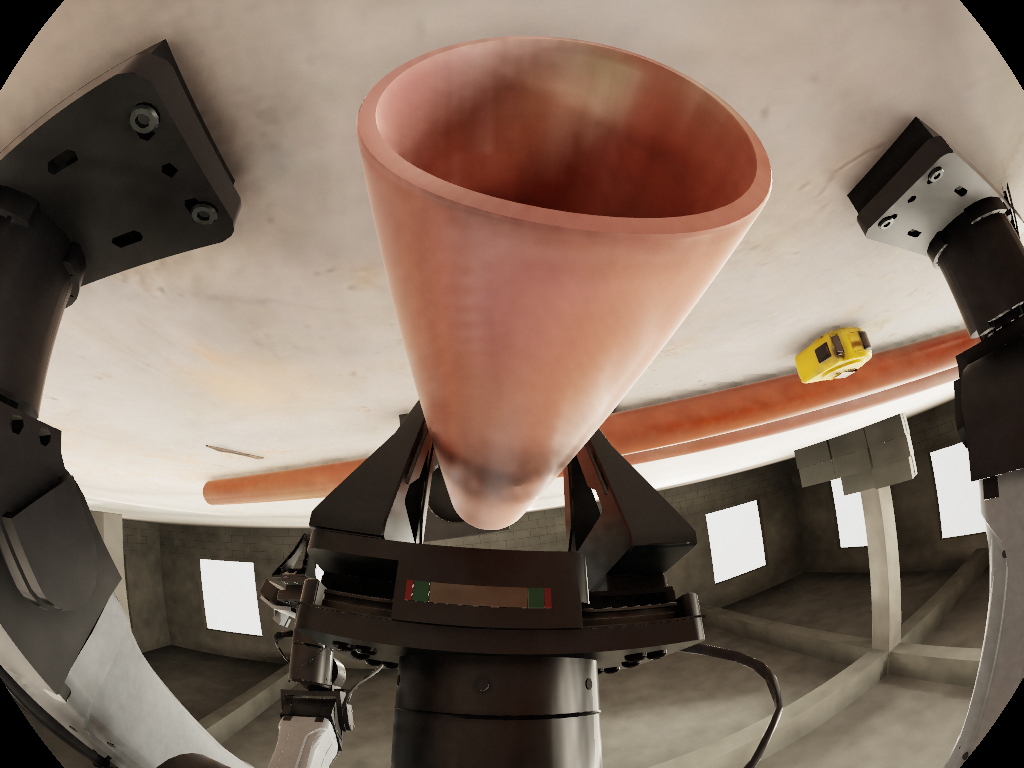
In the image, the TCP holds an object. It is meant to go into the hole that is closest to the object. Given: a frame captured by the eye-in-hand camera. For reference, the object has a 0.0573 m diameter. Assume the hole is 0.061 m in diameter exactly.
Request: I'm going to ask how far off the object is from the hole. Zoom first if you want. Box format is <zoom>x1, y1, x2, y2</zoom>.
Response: <zoom>350, 360, 610, 620</zoom>
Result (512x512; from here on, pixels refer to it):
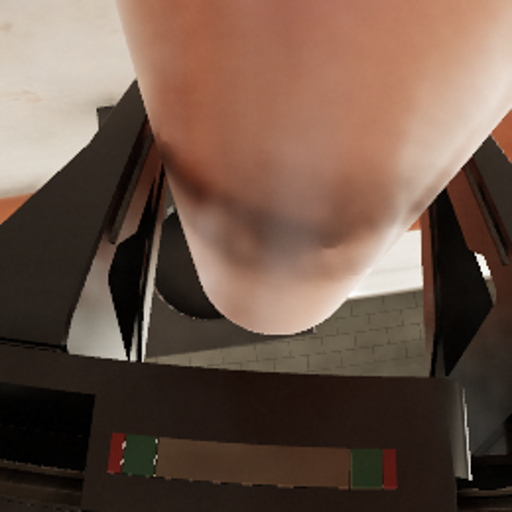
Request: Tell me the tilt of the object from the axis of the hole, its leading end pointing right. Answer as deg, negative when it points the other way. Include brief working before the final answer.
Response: Leading end at [276, 255]
50 mm back along its center line: [283, 224]
If it were straight, that would be at [280, 242]
The difference has a component of 2.7 px right
At about 3.37 px/mm, that's 2.7 / 3.37 = 0.8 mm
Its rear end leans asin(0.8 / 50) = 1° that way, so its leading end points left
Answer: -1
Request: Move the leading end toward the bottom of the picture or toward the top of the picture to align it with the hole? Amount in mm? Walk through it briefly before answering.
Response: Leading end at [276, 255], hole at [207, 257]
Gap along the axis ≈ 102.3 mm
Pushed straight in, it lands at [271, 272]
Its miss has a component of 14.1 px toward the bottom of the picture
Scale that way ≈ 2.05 px/mm
Offset = 14.1 / 2.05 = 6.9 mm
Answer: Up, 6.9 mm
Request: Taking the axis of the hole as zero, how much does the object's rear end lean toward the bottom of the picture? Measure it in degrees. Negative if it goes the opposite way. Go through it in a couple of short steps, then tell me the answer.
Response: Leading end at [276, 255]
50 mm back along its center line: [283, 224]
If it were straight, that would be at [280, 242]
The difference has a component of 17.9 px toward the top of the picture
At about 3.32 px/mm, that's 17.9 / 3.32 = 5.4 mm
Its rear end leans asin(5.4 / 50) = 6° that way, so its leading end points toward the bottom of the picture
Answer: -6
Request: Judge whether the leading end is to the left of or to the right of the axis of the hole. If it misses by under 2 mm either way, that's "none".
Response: Right
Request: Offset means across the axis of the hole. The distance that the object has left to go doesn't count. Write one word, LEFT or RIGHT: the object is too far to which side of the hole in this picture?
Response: RIGHT
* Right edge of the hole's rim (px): [270, 258]
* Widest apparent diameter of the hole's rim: 126 px
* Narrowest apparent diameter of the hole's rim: 123 px
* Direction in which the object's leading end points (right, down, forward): [-0.09, 0.43, 0.90]
